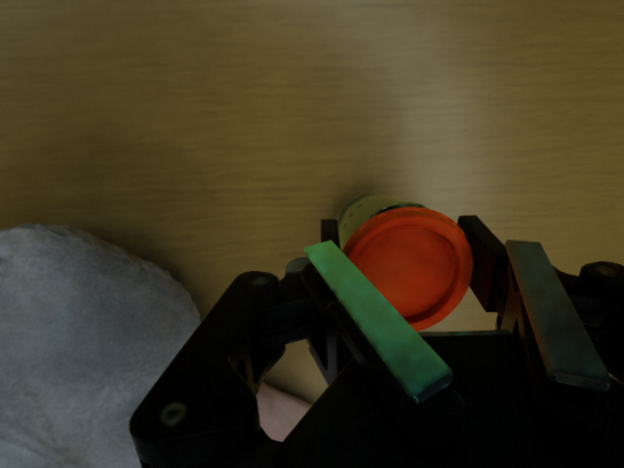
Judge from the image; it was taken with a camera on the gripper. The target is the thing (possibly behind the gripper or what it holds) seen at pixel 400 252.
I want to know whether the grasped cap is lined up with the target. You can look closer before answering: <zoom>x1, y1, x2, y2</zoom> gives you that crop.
<zoom>290, 130, 520, 360</zoom>
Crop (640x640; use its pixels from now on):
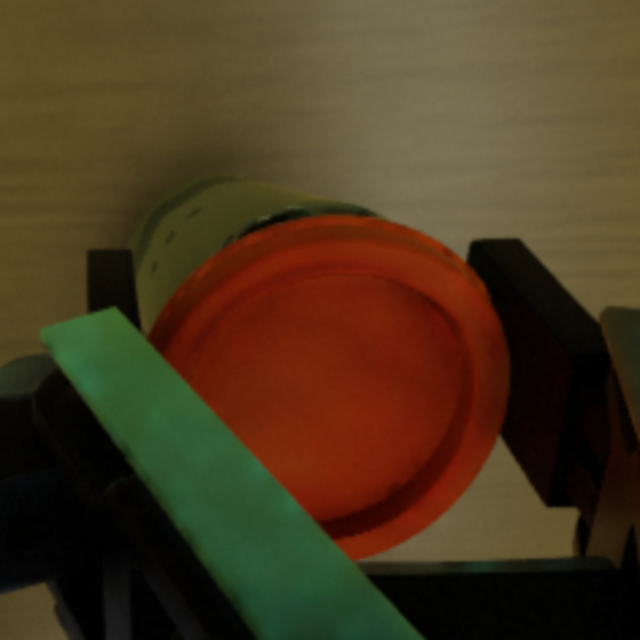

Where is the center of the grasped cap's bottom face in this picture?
(317, 389)

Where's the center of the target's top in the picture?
(308, 341)

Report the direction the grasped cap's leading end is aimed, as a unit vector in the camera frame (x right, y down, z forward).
[-0.02, -0.37, 0.93]

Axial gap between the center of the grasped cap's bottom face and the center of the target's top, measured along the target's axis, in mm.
23 mm

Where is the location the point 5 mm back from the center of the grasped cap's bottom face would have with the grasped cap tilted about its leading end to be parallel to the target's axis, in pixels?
(329, 401)

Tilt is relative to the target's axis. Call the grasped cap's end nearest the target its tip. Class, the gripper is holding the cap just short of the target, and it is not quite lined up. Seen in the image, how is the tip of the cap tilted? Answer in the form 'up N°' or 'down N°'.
up 7°

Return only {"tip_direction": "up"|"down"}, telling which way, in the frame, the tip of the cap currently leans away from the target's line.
{"tip_direction": "up"}

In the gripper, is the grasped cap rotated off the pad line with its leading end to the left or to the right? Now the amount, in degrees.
left, 1°

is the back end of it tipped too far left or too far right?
left

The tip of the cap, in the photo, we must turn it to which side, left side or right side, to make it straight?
left

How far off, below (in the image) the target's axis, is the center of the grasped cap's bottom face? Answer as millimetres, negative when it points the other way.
0
